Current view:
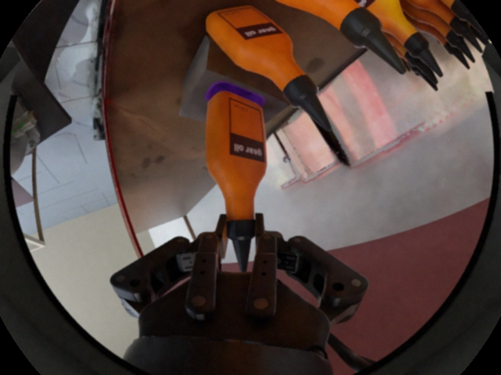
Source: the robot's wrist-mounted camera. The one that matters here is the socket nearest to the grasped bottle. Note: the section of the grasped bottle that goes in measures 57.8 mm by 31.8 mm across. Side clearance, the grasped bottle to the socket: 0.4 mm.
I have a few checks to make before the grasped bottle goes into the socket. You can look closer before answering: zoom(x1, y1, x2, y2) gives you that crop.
zoom(110, 10, 400, 300)
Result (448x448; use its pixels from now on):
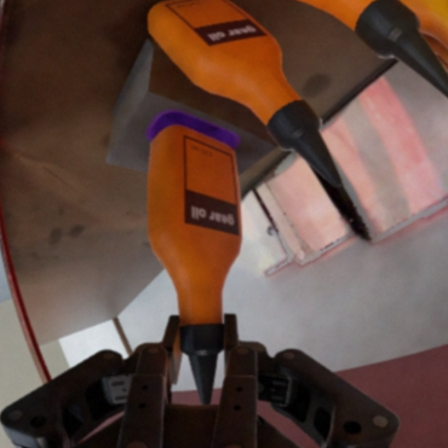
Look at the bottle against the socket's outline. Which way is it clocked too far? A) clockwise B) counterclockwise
A
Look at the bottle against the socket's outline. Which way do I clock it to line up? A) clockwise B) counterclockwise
B
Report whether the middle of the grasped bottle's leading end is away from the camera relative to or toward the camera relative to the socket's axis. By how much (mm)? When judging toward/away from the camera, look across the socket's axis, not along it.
0.2 mm away
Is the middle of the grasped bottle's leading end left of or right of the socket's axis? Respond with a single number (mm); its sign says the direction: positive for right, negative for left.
-0.4
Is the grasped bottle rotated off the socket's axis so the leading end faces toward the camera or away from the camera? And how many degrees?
3° toward
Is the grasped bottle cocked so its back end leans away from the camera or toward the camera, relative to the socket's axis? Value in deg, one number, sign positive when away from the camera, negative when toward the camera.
+3
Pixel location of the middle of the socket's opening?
(194, 137)
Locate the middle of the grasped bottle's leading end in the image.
(193, 145)
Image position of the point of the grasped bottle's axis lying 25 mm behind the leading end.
(194, 176)
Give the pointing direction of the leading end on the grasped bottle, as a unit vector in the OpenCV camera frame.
[-0.06, -0.98, 0.21]
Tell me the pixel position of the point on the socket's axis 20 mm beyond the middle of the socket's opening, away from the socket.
(195, 160)
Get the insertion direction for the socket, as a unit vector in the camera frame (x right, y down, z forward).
[-0.07, -0.96, 0.27]
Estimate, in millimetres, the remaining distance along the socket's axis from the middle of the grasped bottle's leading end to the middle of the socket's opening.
6.8 mm
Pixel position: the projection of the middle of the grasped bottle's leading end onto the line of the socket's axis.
(194, 144)
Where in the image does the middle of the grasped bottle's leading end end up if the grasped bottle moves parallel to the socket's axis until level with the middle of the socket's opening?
(193, 137)
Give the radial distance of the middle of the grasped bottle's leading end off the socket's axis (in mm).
0.4
